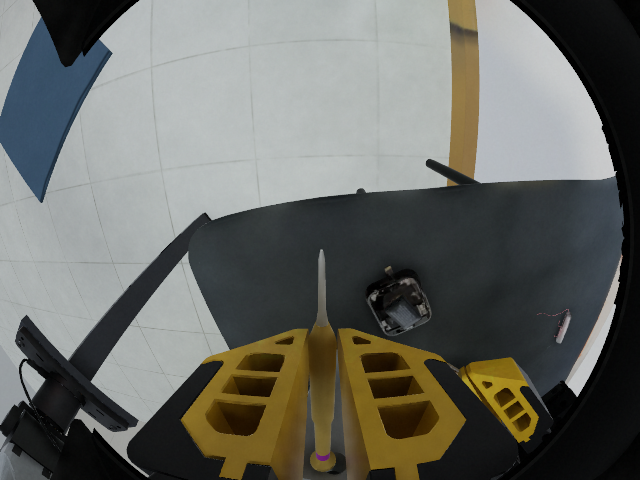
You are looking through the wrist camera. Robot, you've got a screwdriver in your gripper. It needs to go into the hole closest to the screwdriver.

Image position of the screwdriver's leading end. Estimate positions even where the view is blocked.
[322, 461]
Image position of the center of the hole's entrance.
[334, 463]
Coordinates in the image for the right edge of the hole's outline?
[347, 463]
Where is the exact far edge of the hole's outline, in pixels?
[334, 452]
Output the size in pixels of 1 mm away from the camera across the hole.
1.5
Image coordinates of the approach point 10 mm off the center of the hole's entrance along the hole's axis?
[334, 457]
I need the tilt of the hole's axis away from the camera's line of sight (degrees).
20
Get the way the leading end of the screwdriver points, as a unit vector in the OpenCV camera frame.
[0.01, 0.94, 0.35]
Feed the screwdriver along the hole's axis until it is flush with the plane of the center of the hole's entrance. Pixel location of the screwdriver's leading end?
[323, 463]
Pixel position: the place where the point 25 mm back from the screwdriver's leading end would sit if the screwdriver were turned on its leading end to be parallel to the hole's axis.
[322, 445]
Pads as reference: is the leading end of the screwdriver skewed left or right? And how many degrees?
1° left
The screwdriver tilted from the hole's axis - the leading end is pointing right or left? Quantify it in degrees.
0°
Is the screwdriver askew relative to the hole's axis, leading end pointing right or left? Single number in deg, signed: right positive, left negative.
0
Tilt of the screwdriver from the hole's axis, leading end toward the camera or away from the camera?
Toward
